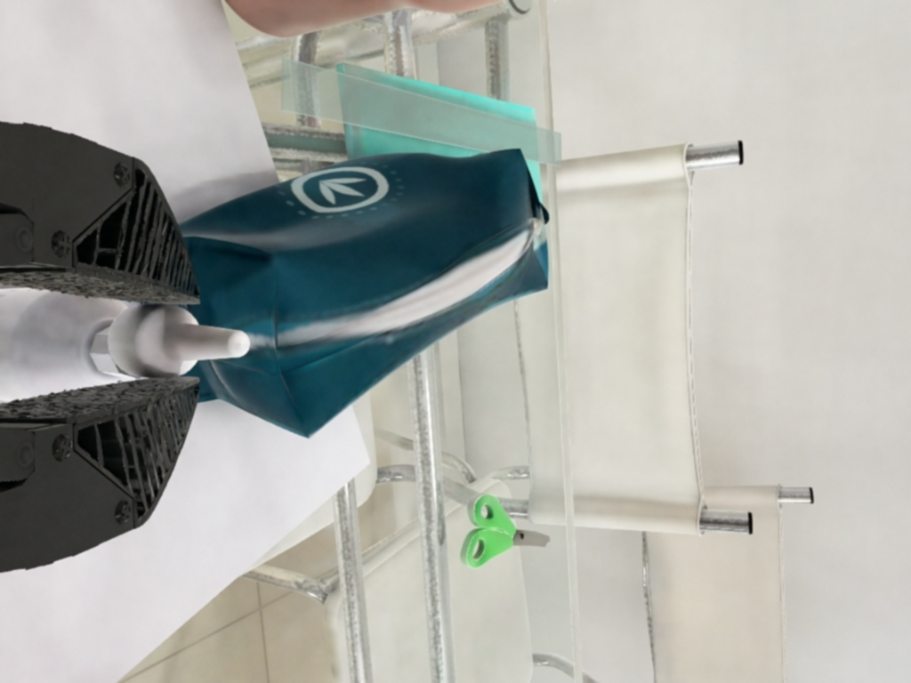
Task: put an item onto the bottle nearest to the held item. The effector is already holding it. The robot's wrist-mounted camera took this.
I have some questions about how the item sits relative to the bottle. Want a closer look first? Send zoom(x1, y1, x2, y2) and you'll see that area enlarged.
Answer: zoom(40, 230, 260, 450)
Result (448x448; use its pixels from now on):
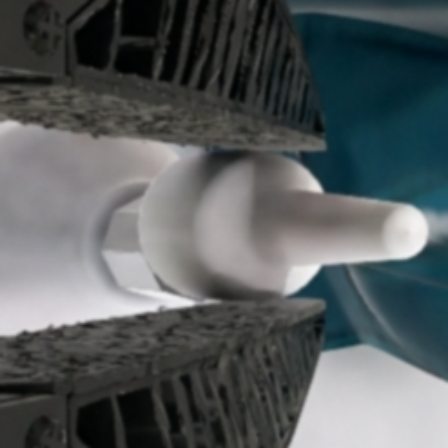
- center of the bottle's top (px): [196, 247]
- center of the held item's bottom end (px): [207, 225]
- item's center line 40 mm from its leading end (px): [397, 231]
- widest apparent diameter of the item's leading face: 148 px
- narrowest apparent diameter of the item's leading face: 140 px
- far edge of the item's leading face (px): [275, 229]
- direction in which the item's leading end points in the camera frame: [-0.80, -0.02, 0.60]
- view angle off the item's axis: 30°
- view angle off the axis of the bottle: 29°
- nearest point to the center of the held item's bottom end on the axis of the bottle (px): [226, 249]
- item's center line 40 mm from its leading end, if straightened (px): [393, 233]
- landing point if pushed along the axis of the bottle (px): [177, 223]

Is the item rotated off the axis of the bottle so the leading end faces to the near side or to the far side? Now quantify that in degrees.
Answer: near side, 1°

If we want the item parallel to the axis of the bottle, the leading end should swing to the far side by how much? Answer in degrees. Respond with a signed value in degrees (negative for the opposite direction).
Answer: 1

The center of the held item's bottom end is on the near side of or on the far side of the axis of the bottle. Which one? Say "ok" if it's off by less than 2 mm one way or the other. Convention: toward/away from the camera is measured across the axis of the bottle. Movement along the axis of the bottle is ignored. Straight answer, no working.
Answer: near side

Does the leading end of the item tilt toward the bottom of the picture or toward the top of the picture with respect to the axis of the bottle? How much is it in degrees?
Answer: 0°
